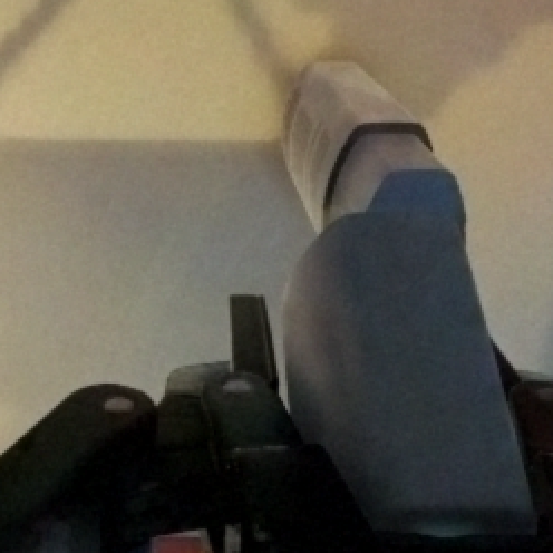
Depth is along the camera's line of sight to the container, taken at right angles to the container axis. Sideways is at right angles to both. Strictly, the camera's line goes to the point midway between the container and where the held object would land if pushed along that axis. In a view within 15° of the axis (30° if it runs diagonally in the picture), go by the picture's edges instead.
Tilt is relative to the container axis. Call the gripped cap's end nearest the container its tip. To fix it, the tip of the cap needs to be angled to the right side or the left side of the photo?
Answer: It needs to be angled to the left side.
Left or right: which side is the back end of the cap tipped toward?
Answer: Left
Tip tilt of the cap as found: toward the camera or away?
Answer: As found, the tip is tilted 24° toward the camera.
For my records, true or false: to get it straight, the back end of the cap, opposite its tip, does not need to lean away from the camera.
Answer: True
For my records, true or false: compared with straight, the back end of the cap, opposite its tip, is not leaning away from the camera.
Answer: False
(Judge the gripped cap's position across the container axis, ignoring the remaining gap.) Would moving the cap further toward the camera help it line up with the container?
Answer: No
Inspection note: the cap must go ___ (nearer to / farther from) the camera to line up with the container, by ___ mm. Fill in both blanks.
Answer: Farther from, 21.4 mm
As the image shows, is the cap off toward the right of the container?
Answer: No
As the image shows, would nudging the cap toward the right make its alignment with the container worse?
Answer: No
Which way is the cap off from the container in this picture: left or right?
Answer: left
